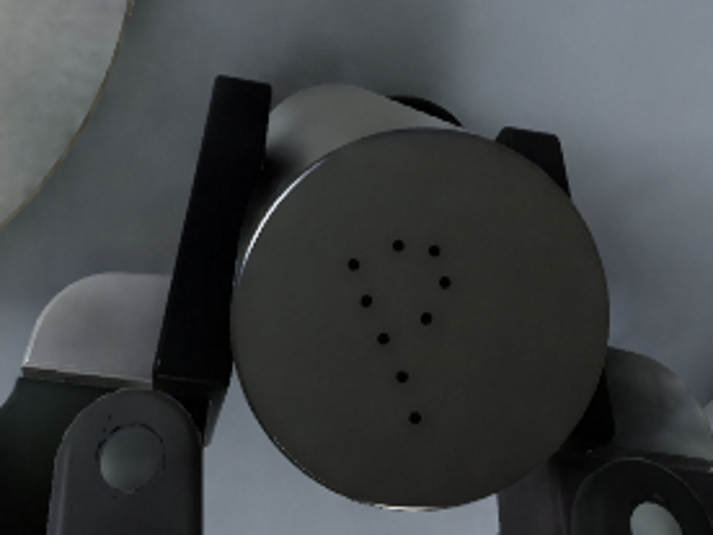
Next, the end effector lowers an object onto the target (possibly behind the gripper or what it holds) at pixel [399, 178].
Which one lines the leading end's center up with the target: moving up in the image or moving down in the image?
down
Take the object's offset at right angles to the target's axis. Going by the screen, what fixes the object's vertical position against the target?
Bring it lower
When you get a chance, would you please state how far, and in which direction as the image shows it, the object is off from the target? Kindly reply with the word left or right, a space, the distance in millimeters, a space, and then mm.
left 15.1 mm
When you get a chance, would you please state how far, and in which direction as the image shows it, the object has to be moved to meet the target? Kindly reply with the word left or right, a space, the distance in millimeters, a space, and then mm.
right 15.1 mm
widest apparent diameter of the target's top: 167 px
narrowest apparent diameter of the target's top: 153 px
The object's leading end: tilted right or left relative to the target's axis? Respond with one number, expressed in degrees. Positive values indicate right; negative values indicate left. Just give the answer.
7.7
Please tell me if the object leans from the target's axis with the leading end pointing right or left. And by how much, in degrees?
7.7 degrees right
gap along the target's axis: 8.4 mm
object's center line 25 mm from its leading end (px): (350, 196)
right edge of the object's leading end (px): (420, 167)
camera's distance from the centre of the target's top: 15.5 cm
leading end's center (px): (334, 170)
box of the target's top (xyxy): [318, 96, 477, 257]
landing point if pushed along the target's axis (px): (325, 158)
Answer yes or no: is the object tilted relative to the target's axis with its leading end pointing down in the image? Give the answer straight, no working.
yes
